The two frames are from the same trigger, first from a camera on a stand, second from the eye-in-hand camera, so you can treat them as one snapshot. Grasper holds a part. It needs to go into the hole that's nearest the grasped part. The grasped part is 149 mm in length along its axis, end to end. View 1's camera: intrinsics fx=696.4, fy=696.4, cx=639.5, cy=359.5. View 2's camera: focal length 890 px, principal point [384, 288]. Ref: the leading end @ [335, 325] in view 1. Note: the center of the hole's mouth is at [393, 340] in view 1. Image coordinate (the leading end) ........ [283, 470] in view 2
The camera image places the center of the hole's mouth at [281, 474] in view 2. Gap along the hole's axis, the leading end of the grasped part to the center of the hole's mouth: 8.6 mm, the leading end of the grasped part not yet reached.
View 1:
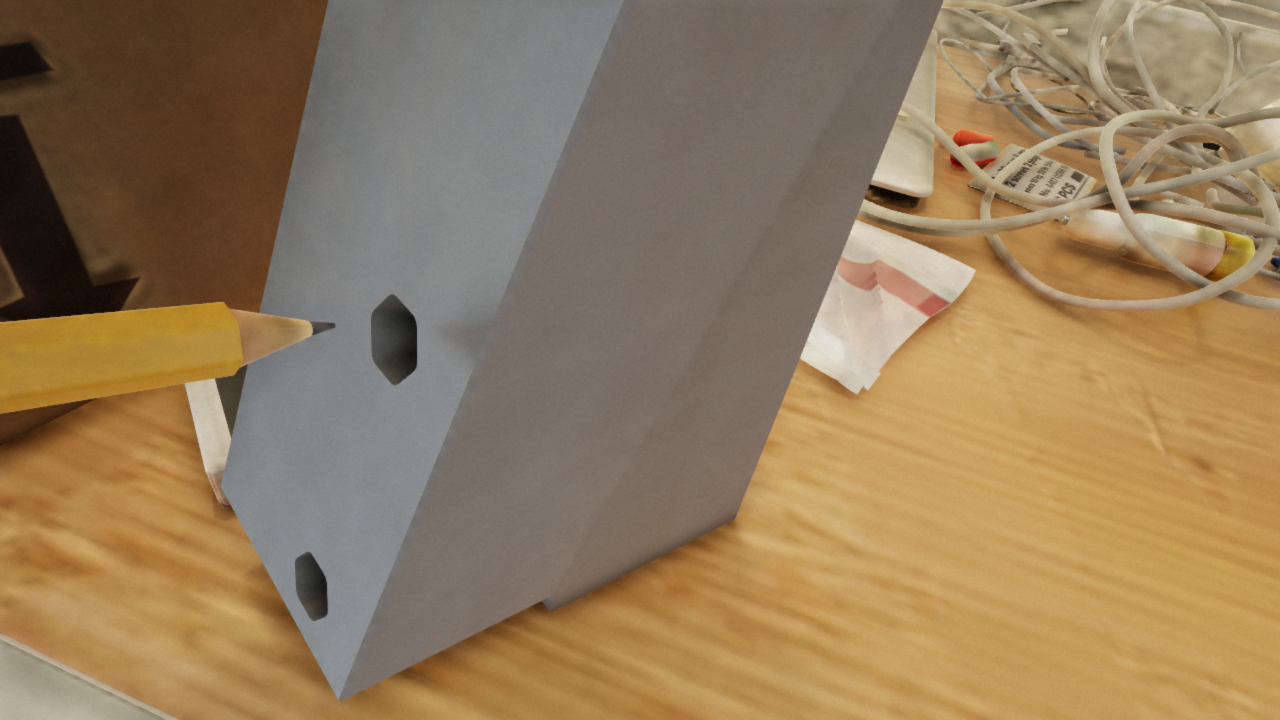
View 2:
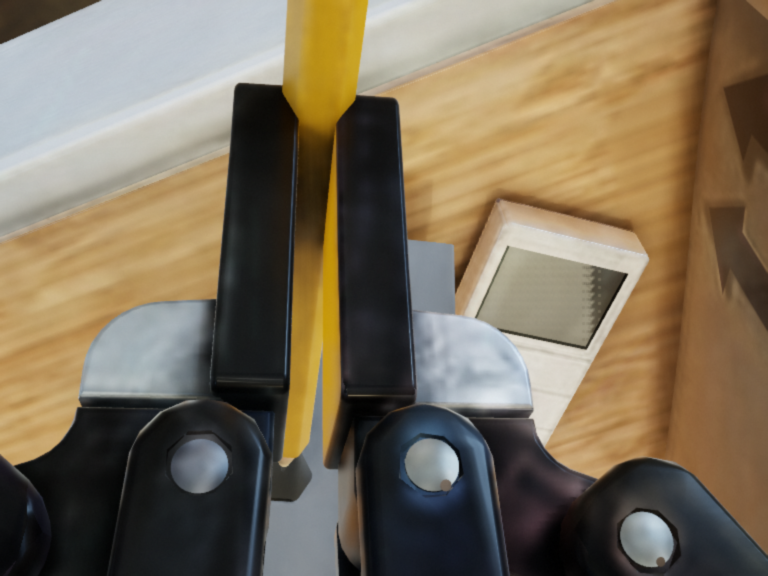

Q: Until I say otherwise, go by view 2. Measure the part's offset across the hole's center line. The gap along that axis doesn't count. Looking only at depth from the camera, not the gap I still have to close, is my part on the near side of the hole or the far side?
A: It's on the near side.

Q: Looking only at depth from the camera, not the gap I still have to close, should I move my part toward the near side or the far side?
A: Toward the far side.
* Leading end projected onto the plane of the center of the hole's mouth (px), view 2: [281, 488]
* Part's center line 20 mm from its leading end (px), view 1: [138, 350]
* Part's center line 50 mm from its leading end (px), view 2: [299, 305]
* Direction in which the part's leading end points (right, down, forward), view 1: [0.66, -0.16, 0.74]
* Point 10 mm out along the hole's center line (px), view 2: [283, 452]
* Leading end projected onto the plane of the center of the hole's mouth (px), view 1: [398, 321]

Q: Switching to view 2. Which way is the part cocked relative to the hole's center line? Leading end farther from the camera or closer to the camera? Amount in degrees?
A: Closer, 4°

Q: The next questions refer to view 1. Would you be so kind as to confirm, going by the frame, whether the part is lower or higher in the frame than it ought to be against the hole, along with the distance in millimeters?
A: Higher, 2 mm

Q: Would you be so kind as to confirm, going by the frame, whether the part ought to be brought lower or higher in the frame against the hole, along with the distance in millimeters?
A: Lower, 2 mm
